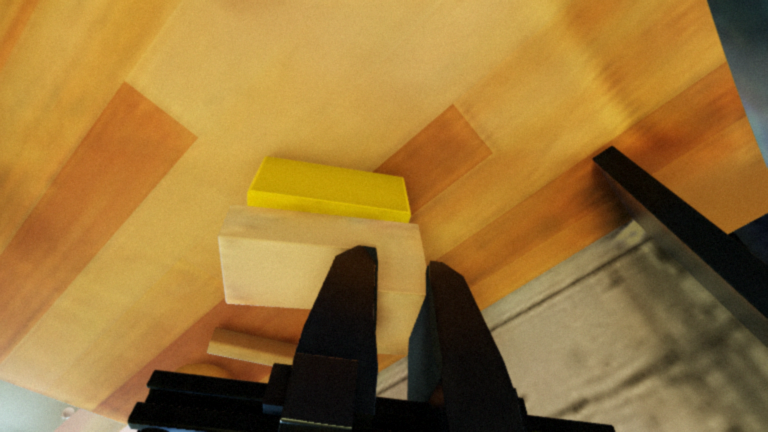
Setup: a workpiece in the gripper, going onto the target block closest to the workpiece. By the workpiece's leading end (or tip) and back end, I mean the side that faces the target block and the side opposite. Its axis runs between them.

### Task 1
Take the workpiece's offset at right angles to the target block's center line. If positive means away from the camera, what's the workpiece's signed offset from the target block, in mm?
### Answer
-8.3 mm

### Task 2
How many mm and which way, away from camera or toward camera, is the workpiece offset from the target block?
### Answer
8.3 mm toward the camera.

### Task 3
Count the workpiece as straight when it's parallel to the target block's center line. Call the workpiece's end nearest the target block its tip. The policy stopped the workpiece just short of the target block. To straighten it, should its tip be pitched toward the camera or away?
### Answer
Its tip should be pitched away from the camera.
